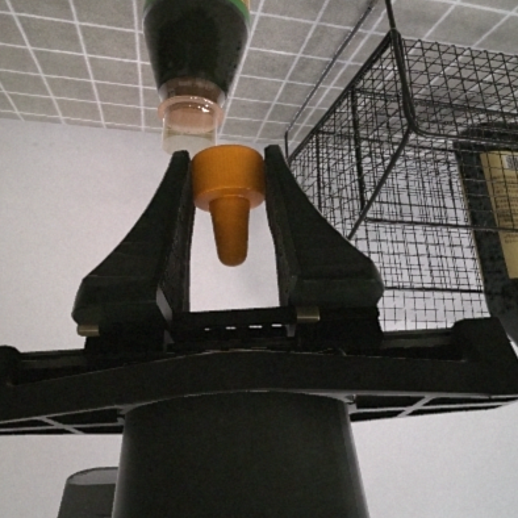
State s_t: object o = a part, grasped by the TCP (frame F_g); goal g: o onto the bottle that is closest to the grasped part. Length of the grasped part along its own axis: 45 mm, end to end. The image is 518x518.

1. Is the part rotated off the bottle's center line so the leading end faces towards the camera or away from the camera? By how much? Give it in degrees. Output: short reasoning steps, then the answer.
If it were straight, the part would be seen about 66° from end-on
It's seen about 62° from end-on
Its back end leans 66 - 62 = 4° towards the camera, so its leading end points away from the camera
Answer: Away, 4°
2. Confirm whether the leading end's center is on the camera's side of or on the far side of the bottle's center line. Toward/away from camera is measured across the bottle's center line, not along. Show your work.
Leading end at (227, 162), bottle at (190, 120)
Gap along the axis ≈ 24.9 mm
Pushed straight on, it lands at (228, 112)
Its miss has a component of 10.8 px towards the camera
Scale that way ≈ 1.13 px/mm
Offset = 10.8 / 1.13 = 9.6 mm
Answer: Camera's side
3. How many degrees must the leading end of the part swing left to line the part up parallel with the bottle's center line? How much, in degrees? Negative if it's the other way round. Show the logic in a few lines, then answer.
Leading end at (227, 162)
30 mm back along its center line: (231, 229)
If it were straight, that would be at (225, 231)
The difference has a component of 5.3 px right
At about 2.51 px/mm, that's 5.3 / 2.51 = 2.1 mm
Its back end leans asin(2.1 / 30) = 4° that way, so its leading end points left
Answer: -4
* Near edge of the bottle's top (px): (190, 105)
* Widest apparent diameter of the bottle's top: 56 px
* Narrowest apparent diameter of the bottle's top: 28 px
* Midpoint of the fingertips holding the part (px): (227, 167)
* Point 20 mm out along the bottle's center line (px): (188, 159)
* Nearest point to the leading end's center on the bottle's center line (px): (187, 169)
